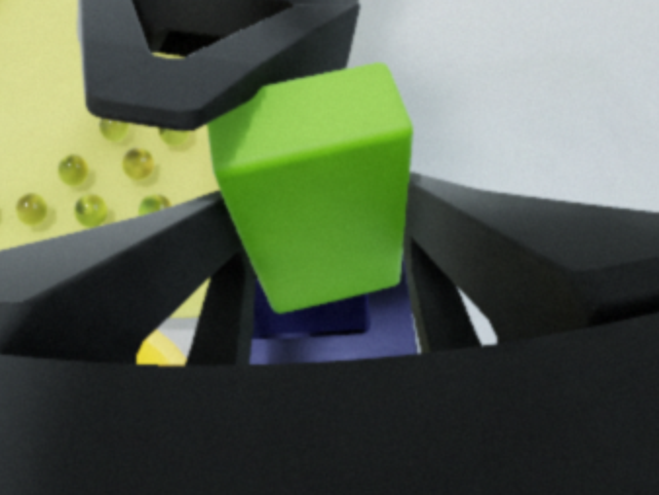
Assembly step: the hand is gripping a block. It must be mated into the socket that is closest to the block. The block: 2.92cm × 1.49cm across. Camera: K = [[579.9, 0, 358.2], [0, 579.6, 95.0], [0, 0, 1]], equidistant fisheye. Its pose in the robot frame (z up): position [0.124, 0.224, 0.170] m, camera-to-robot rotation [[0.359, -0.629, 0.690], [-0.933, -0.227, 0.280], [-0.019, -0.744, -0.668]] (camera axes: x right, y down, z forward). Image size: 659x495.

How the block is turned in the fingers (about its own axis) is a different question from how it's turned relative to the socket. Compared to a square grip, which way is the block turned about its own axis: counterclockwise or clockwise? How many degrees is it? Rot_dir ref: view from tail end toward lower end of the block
counterclockwise, 10°

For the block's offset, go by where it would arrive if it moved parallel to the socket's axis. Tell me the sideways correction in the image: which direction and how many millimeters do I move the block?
Left, 7.7 mm

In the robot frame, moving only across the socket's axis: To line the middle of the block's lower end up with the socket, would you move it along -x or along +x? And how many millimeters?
-x, 5.9 mm

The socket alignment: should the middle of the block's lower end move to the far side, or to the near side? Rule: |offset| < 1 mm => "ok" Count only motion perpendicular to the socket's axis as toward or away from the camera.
near side

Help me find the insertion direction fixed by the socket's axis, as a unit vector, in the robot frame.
[0.00, 0.00, -1.00]

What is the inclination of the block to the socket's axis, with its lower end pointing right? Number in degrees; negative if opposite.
2

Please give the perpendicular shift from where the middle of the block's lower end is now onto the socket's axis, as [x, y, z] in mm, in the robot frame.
[-5.9, 5.4, 0.0]

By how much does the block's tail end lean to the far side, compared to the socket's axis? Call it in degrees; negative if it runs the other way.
-7

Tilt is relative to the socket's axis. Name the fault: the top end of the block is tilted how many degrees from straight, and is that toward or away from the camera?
7 degrees toward the camera

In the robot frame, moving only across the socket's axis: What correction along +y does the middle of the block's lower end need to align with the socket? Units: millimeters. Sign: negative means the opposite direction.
5.4

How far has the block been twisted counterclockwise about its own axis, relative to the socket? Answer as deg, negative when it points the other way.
10

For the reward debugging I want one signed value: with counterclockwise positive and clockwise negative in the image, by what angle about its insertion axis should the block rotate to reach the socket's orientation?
-10°
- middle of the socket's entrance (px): [302, 305]
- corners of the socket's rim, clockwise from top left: [239, 278], [365, 271], [371, 333], [236, 339]
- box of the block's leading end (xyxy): [263, 231, 401, 316]
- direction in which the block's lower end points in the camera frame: [0.02, 0.65, 0.76]
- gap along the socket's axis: 9.5 mm
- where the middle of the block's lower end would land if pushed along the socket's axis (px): [333, 293]
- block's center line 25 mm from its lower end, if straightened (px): [323, 207]
